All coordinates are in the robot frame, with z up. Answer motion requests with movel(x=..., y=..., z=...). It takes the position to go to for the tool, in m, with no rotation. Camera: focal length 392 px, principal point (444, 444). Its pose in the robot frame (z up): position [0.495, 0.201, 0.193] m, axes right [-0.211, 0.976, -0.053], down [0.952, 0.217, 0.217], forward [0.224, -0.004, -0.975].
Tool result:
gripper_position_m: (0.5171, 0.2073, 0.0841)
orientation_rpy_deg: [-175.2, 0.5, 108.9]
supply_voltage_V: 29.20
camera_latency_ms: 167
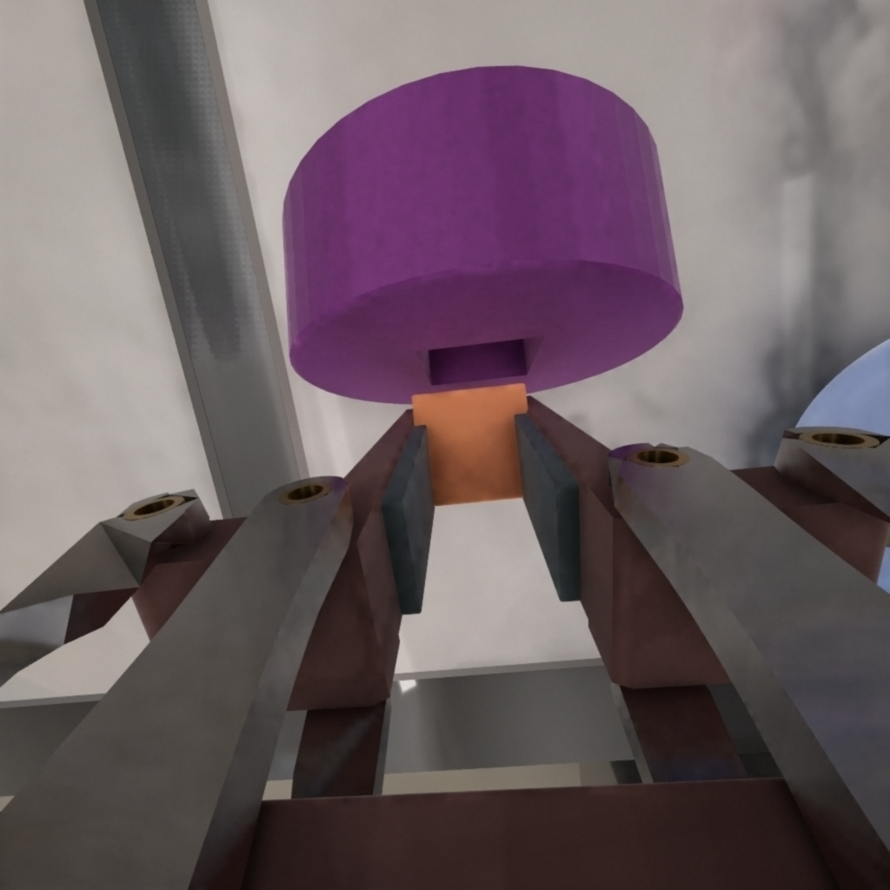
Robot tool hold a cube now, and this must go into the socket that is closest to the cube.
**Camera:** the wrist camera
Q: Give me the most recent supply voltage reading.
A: 29.20 V
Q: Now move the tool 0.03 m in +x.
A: movel(x=0.5471, y=0.2073, z=0.0841)
